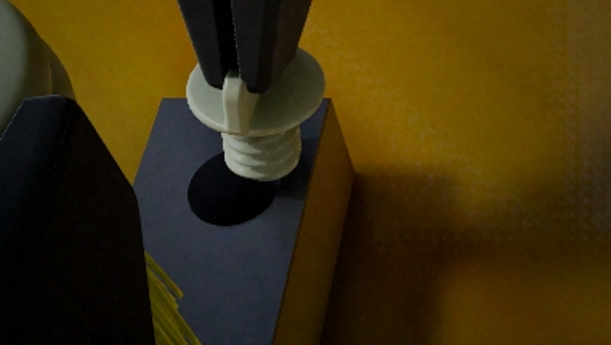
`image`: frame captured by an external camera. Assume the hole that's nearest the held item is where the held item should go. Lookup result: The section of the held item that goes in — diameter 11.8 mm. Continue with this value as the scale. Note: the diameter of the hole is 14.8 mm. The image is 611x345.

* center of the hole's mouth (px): (233, 186)
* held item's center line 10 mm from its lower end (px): (257, 110)
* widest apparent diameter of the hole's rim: 96 px
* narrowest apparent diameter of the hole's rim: 73 px
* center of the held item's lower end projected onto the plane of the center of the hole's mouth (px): (267, 169)

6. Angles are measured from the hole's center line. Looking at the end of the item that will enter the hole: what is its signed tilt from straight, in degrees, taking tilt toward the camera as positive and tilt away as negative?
2°

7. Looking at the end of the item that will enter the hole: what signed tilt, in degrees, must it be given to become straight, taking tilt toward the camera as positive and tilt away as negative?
-2°

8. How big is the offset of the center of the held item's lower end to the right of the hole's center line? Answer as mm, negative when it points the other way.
5.7

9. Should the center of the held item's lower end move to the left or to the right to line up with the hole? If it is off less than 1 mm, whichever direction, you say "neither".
left

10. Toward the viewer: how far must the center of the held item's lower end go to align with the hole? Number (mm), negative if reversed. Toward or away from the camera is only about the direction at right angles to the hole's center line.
0.4

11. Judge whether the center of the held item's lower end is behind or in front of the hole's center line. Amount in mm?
behind, 0.4 mm

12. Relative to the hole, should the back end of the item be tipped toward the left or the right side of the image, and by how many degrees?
Toward the left side, 11 degrees

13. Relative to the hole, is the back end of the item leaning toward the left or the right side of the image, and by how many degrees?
Toward the right side, 11 degrees
